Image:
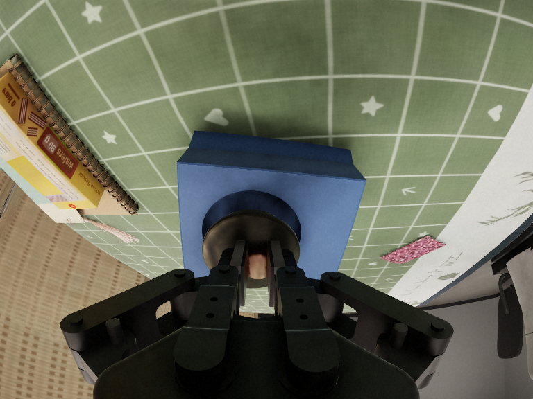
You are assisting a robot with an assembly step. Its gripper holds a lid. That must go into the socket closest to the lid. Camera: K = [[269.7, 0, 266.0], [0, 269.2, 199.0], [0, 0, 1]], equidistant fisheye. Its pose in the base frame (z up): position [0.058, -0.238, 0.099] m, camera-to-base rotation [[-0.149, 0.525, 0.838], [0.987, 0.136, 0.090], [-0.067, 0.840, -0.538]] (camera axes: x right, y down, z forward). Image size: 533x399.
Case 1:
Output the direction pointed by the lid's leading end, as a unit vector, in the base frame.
[0.49, -0.01, -0.87]

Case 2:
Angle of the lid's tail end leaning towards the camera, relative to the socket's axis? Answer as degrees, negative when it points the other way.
0

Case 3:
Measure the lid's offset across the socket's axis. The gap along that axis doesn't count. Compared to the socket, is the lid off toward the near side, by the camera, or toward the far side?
Toward the far side, 5 mm.

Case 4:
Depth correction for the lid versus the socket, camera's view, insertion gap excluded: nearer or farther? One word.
nearer

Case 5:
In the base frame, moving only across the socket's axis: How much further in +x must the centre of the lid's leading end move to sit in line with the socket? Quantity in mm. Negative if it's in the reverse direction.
-4

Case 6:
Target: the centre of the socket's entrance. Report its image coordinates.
(251, 235)

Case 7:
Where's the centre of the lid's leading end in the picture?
(251, 241)

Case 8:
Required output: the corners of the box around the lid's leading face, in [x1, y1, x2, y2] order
[213, 208, 289, 269]

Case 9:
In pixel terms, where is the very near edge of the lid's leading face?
(253, 208)

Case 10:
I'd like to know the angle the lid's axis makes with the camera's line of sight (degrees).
37 degrees

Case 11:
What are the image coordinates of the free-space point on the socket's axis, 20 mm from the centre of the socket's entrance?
(250, 255)

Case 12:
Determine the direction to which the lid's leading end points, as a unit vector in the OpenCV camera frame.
[-0.02, -0.48, 0.88]

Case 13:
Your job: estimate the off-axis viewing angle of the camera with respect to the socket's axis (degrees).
36 degrees

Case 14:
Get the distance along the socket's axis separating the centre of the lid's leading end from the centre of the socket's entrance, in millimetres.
0 mm

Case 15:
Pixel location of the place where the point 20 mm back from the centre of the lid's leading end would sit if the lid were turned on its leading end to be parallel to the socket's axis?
(250, 262)

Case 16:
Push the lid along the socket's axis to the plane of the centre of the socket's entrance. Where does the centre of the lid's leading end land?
(251, 241)
